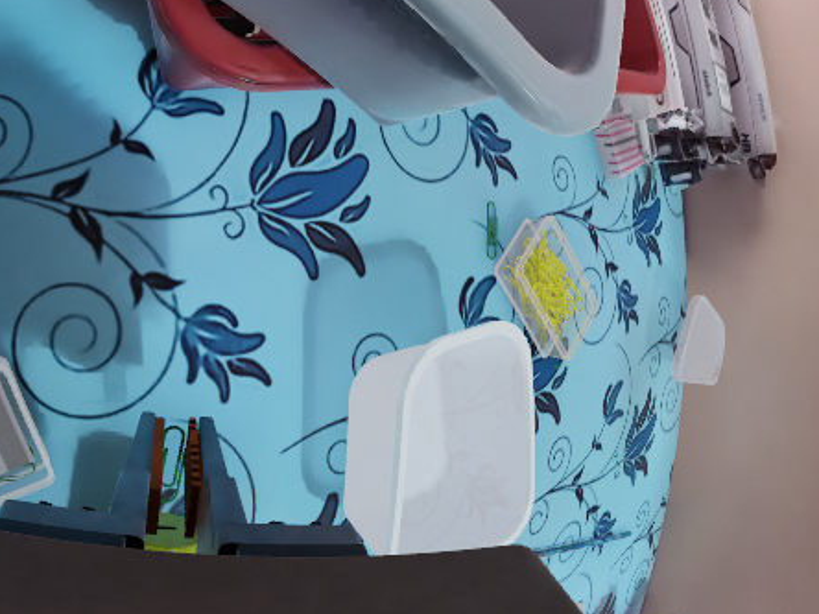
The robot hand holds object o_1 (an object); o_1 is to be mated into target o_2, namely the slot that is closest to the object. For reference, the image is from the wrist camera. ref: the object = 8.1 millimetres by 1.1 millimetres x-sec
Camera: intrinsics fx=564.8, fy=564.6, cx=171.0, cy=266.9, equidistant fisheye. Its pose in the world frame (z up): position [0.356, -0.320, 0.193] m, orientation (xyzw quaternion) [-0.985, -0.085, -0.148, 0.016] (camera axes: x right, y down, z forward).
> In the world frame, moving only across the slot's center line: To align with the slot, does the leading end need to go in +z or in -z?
-z

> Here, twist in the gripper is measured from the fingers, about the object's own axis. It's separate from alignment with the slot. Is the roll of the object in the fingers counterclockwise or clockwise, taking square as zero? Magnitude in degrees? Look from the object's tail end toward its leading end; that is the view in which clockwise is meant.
Can't tell exactly from this view: somewhere between 18° clockwise and 16° counterclockwise. I'd look again from closer, or from another side.

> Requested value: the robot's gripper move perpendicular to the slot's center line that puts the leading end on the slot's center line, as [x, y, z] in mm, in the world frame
[1.9, 0.0, -2.6]

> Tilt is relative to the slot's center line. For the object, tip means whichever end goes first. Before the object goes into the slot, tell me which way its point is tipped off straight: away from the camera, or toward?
Away

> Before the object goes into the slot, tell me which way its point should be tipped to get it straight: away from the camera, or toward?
Toward

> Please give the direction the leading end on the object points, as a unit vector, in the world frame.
[0.09, -0.95, -0.30]

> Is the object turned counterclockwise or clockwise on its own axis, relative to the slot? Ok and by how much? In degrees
Unclear from this view: probably between 23° clockwise and 11° counterclockwise. I'd look again from closer, or from another side.
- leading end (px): (163, 502)
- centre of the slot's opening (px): (161, 527)
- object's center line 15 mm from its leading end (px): (170, 465)
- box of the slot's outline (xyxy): [147, 526, 174, 529]
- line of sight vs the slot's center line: 67°
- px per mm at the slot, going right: 3.1
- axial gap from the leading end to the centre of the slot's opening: 10.1 mm
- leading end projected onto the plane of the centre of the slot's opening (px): (158, 531)
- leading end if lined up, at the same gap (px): (166, 500)
